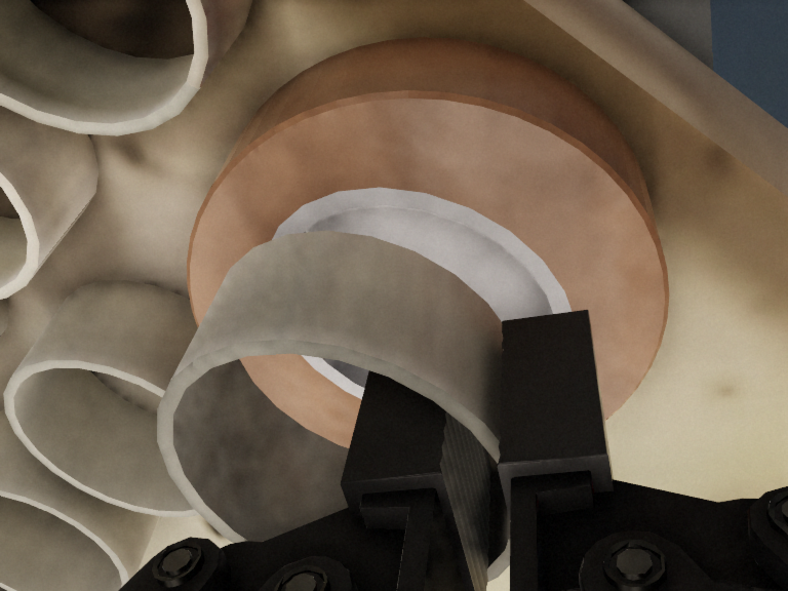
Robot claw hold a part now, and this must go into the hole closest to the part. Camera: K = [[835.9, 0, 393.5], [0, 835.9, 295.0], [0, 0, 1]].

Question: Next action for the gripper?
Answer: Swing the part's tail end 4.7° farther from the camera, pivoting on its leading end. Move the part 0.0047 m right and 0.0047 m farther from the camera. Then push it straight in.
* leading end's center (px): [371, 359]
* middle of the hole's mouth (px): [420, 318]
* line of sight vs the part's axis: 38.0°
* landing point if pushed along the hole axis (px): [386, 281]
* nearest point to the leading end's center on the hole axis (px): [409, 398]
